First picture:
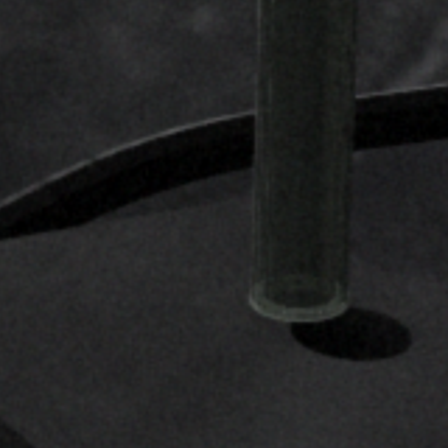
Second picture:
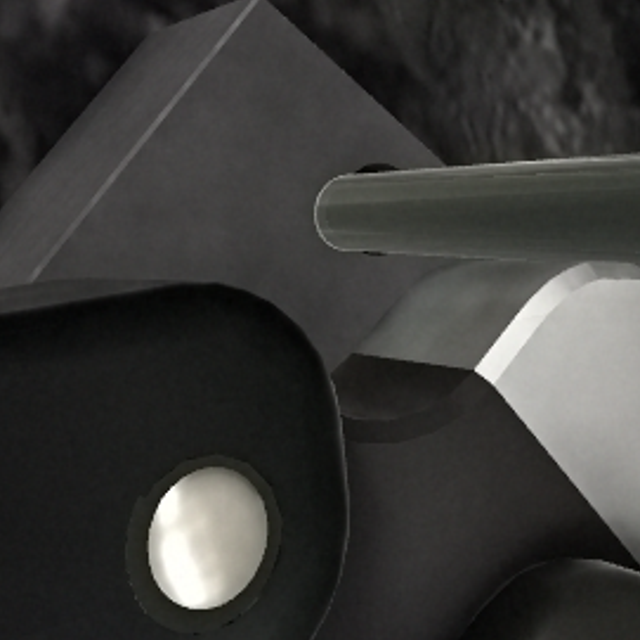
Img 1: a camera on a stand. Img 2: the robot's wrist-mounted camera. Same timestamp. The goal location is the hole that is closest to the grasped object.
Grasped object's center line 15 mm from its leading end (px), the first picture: (303, 161)
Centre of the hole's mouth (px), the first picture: (351, 333)
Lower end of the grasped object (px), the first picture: (298, 302)
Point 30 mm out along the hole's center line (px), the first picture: (382, 54)
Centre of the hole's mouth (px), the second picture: (378, 208)
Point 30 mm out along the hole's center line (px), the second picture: (483, 208)
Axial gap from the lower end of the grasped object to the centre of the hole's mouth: 2 mm
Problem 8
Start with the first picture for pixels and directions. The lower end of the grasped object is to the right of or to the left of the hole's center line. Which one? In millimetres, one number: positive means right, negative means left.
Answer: -6
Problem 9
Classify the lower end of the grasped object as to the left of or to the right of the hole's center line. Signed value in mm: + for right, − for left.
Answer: -6
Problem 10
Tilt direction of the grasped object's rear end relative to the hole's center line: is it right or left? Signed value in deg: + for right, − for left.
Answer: -4
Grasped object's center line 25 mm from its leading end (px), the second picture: (419, 211)
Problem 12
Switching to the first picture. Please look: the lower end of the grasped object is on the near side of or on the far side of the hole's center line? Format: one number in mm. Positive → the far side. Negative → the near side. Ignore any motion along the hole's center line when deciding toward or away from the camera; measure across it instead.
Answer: 1
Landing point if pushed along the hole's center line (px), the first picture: (296, 322)
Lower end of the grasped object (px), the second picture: (348, 212)
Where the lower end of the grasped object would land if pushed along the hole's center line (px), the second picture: (341, 212)
